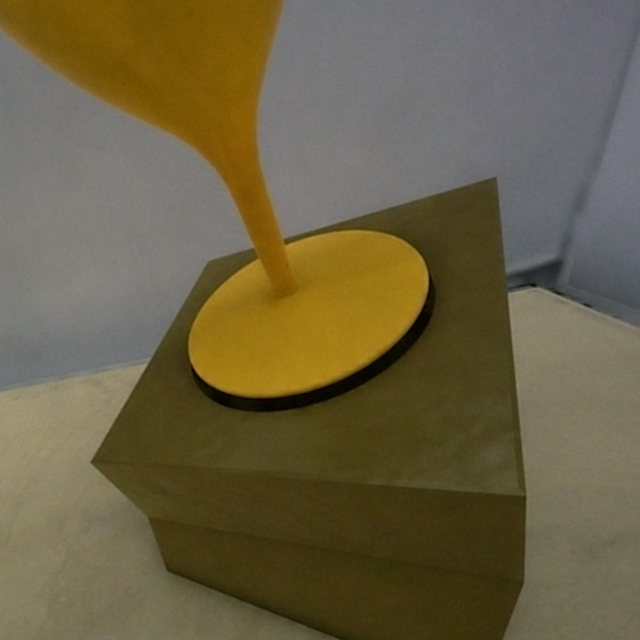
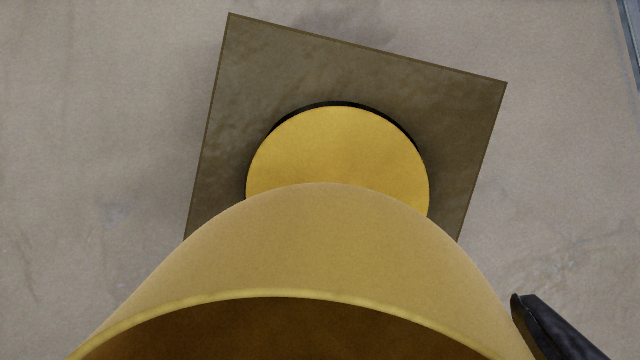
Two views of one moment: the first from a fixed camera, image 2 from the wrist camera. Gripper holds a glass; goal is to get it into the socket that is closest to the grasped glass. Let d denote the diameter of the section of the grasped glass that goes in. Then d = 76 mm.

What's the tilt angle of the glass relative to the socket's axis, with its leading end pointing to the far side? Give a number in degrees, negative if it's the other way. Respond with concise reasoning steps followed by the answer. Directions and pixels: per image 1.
Leading end at [294, 309]
50 mm back along its center line: [236, 160]
If it were straight, that would be at [233, 158]
The difference has a component of 3.1 px to the near side
At about 0.98 px/mm, that's 3.1 / 0.98 = 3.2 mm
Its tail end leans asin(3.2 / 50) = 4° that way, so its leading end points to the far side
Answer: 4
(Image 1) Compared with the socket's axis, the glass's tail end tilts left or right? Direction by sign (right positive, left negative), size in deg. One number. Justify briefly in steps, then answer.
Leading end at [294, 309]
50 mm back along its center line: [236, 160]
If it were straight, that would be at [233, 158]
The difference has a component of 2.5 px right
At about 4.19 px/mm, that's 2.5 / 4.19 = 0.6 mm
Its tail end leans asin(0.6 / 50) = 1° that way, so its leading end points left
Answer: 1
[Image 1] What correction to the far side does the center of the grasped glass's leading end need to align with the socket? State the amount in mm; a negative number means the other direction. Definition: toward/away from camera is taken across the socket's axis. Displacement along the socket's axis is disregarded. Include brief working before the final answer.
Image 1: leading end at [294, 309], socket at [296, 321]
Image 2: leading end at [336, 196], socket at [336, 194]
Let g be the gap along the axis, d the offset away from image 1's camera, and s the offset to the right in image 1
s ≈ 0.6 mm
In image 1 it looks 3.8 mm out along the axis: 0.83 g + 0.56 d = 3.8
In image 2 it looks 0.6 mm out along the axis: 0.24 g - 0.91 d - 0.35 s = 0.6
Solving: g = 4.4 mm, d = 0.3 mm
Answer: -0.3
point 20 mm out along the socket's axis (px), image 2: [333, 206]
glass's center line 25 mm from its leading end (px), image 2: [335, 216]
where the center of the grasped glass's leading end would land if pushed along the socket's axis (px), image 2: [337, 193]
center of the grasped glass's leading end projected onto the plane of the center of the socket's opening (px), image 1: [298, 319]
